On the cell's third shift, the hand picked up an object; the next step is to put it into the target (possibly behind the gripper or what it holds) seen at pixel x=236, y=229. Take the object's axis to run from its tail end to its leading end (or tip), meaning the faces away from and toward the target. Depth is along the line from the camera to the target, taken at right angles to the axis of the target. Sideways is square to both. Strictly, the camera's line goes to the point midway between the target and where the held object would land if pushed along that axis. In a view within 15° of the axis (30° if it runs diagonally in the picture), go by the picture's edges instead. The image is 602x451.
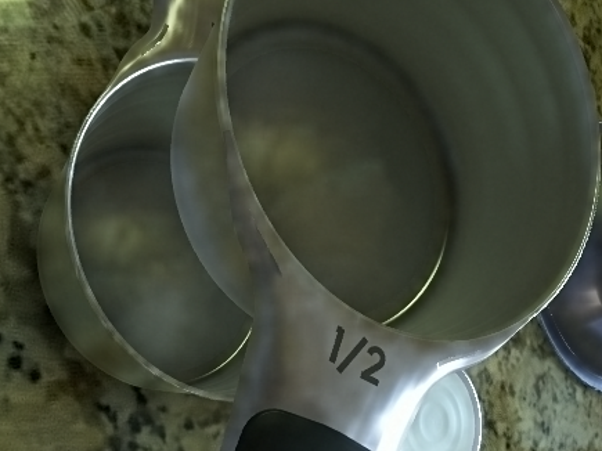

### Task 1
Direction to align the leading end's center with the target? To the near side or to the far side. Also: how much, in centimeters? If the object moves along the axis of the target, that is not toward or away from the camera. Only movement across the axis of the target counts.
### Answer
far side, 0.14 cm

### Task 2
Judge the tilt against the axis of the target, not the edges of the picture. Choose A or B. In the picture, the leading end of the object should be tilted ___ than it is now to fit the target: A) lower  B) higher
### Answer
B

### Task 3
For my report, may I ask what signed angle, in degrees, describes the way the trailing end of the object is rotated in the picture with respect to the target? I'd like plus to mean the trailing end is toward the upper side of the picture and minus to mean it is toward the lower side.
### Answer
+4°

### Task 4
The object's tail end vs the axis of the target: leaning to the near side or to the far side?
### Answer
near side

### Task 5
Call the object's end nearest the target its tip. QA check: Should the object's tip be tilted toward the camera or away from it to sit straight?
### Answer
The tip should be tilted 8° toward the camera.

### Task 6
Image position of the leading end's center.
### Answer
[324, 185]

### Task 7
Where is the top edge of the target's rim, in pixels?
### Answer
[157, 65]

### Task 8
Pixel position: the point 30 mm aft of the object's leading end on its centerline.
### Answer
[417, 124]

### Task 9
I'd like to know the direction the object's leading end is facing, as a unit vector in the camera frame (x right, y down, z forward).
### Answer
[-0.40, 0.03, 0.91]

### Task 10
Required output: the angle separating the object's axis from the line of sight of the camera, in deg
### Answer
35 degrees

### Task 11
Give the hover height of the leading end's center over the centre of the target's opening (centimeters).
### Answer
3.71 cm

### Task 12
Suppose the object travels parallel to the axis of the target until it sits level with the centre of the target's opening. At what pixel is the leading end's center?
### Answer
[232, 231]
